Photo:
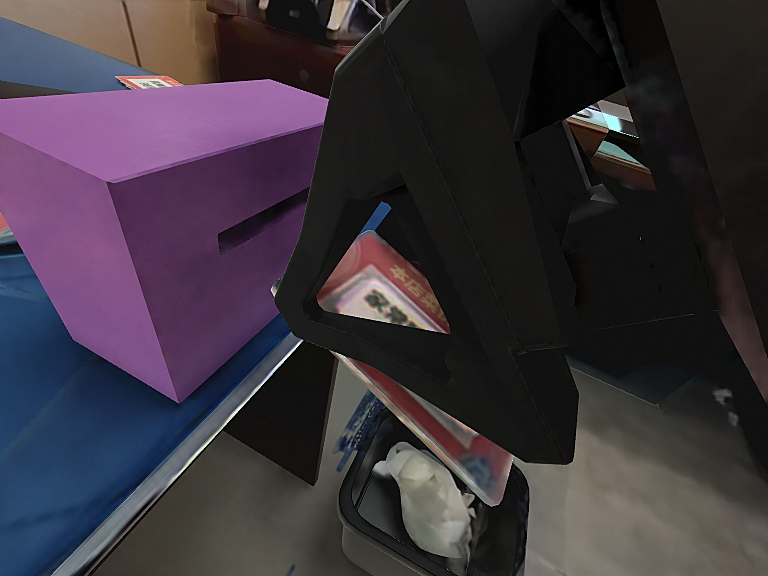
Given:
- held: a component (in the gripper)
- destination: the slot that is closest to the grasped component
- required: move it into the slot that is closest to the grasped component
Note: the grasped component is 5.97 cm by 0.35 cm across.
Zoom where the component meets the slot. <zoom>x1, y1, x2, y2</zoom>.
<zoom>100, 70, 470, 440</zoom>
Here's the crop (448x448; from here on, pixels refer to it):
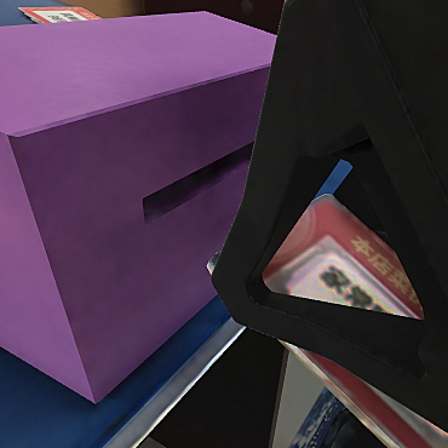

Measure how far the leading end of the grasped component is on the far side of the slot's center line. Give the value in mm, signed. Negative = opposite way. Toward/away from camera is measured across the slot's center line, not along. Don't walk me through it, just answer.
4.3

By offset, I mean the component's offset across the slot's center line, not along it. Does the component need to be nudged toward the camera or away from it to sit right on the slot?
Toward it

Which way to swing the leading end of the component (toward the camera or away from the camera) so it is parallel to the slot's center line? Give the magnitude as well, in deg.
away, 4 degrees

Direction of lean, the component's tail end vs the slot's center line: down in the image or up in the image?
down

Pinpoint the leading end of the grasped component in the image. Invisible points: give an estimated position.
(276, 222)

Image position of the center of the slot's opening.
(222, 169)

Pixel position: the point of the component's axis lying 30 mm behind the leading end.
(345, 287)

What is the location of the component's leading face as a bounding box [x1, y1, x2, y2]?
[204, 191, 327, 265]

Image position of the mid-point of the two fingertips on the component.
(294, 247)

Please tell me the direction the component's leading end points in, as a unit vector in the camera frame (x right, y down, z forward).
[-0.73, -0.68, 0.10]

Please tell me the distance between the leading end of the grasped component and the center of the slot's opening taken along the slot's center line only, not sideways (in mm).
21.4 mm

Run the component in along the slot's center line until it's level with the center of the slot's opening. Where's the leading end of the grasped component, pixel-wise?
(219, 197)

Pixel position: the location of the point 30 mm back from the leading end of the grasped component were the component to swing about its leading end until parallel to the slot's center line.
(362, 260)

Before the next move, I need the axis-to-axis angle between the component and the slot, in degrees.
19 degrees
